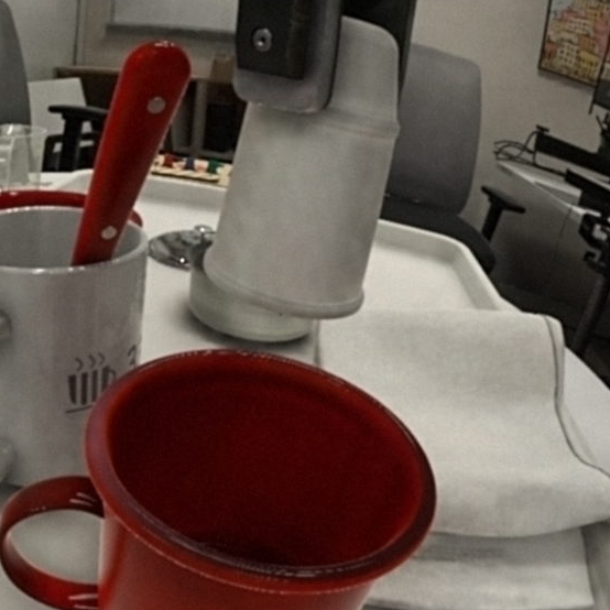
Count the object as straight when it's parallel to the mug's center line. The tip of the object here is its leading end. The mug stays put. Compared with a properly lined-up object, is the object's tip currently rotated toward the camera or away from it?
The tip is rotated 2° away from the camera.

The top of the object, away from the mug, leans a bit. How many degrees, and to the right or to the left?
3° to the right

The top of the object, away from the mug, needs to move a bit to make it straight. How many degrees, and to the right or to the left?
3° to the left

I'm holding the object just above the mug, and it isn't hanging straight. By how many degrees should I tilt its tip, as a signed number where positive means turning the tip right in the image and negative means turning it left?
3°

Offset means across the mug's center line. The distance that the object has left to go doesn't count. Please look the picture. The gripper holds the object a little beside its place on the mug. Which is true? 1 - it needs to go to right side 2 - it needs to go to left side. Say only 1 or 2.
1

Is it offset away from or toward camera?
Away

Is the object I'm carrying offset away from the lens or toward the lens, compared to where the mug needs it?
It's offset away from the lens.

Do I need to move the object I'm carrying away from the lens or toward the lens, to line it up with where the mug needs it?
I need to move it toward the lens.
